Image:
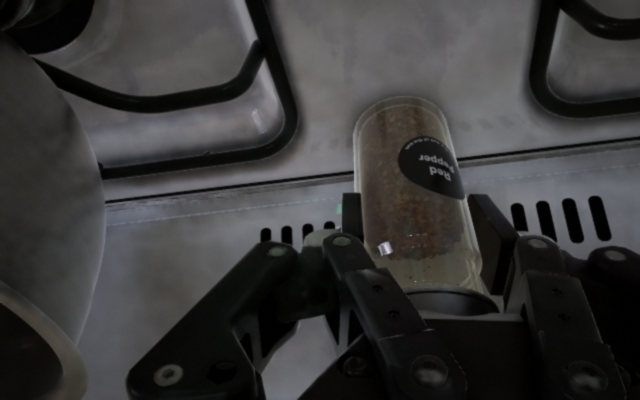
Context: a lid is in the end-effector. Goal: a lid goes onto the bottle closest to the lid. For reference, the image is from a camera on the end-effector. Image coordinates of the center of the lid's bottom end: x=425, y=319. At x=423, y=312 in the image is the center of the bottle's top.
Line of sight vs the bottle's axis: 63.2°

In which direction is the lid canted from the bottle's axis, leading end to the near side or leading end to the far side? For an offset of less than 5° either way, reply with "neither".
neither
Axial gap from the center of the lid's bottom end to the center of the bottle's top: 1.7 mm
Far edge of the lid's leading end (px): x=429, y=347
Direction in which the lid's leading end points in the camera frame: [0.04, -0.75, 0.66]
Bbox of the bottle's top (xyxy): [364, 281, 486, 337]
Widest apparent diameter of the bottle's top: 123 px
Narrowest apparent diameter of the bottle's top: 56 px
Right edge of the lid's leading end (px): x=499, y=314

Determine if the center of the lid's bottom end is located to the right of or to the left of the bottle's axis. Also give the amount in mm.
Right, 0.2 mm
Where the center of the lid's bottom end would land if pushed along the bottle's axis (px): x=424, y=314

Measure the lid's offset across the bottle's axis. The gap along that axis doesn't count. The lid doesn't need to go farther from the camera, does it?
No, it doesn't.

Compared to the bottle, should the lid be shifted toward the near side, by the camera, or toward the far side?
Toward the near side, 1.8 mm.

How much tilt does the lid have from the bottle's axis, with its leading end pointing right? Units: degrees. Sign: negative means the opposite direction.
0.3
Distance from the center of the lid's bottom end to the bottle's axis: 1.8 mm
